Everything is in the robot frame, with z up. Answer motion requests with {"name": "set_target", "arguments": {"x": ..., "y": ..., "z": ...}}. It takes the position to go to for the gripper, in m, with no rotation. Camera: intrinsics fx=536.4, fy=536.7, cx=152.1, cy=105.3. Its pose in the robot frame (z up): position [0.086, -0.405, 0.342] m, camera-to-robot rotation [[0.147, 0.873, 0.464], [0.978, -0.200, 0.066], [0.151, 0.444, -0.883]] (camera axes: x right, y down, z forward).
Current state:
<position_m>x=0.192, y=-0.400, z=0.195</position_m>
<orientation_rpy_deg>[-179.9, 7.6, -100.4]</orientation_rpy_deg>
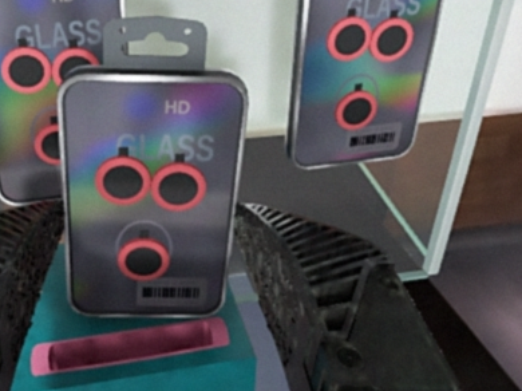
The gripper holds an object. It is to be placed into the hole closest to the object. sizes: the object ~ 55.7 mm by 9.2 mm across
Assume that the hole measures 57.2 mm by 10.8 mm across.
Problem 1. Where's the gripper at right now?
x=0.192, y=-0.400, z=0.195
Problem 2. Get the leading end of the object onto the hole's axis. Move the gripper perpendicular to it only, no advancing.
{"name": "set_target", "arguments": {"x": 0.191, "y": -0.407, "z": 0.205}}
